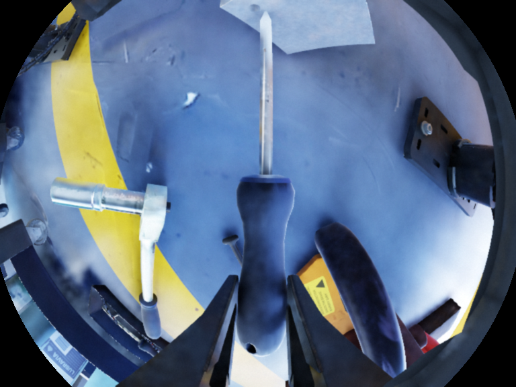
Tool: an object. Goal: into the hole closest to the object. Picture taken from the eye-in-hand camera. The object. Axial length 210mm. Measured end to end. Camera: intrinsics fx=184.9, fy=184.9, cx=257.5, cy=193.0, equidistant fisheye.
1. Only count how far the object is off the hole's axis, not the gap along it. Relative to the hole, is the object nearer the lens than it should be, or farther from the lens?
Farther
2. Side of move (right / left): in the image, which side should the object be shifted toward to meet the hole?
Left
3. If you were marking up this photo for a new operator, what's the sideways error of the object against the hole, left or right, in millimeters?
Right, 6.3 mm
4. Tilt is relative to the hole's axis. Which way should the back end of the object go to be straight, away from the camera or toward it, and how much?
Away from the camera, 6.2 degrees.
